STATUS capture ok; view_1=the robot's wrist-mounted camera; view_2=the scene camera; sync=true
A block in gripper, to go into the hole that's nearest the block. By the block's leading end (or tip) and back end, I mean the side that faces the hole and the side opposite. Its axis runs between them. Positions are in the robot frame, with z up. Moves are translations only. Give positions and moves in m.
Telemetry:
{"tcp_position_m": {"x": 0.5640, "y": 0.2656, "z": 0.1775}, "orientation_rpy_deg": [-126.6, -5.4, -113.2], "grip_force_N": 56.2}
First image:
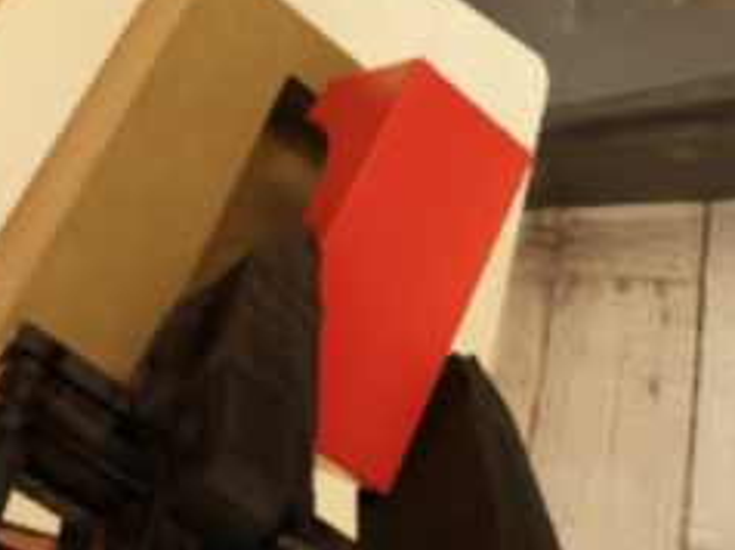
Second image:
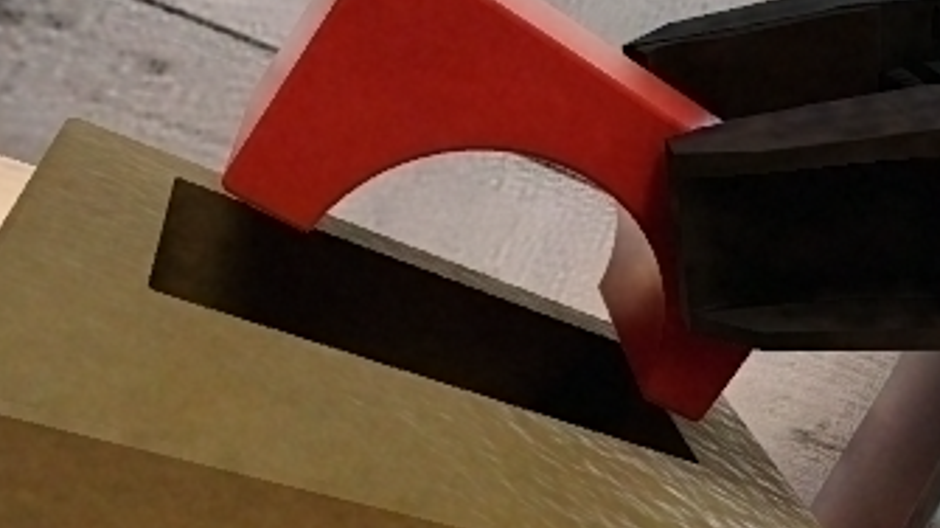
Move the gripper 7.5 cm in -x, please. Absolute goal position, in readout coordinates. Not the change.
{"x": 0.4890, "y": 0.2656, "z": 0.1775}
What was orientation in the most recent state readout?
[-126.6, -5.4, -113.2]
